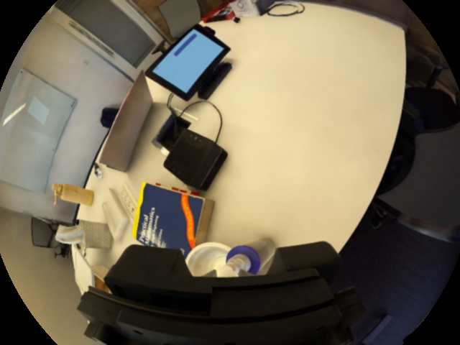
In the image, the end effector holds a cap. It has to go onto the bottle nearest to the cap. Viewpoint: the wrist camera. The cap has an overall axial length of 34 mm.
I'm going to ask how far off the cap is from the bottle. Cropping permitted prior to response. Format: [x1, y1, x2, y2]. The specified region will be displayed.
[190, 230, 290, 330]
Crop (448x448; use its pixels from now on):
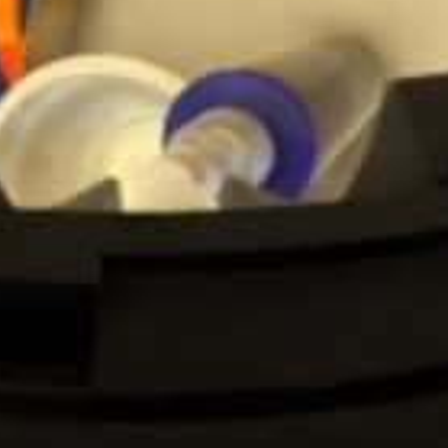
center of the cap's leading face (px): (172, 223)
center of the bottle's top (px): (165, 190)
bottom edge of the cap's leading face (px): (172, 268)
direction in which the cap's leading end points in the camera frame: [-0.01, 0.43, 0.90]
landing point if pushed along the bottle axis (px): (202, 202)
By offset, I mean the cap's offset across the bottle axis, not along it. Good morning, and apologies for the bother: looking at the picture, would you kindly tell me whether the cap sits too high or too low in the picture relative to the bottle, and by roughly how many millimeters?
Too low, by 2.1 mm
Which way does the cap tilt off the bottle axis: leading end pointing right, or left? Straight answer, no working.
left
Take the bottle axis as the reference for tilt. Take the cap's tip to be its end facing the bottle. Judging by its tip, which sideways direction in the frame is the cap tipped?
Left
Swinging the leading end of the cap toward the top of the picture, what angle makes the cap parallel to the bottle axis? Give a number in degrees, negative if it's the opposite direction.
9
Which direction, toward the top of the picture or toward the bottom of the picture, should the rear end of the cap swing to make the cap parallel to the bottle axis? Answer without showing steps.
down
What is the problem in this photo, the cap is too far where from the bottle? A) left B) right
B
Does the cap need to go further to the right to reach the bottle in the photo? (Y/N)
N
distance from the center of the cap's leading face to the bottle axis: 10.3 mm
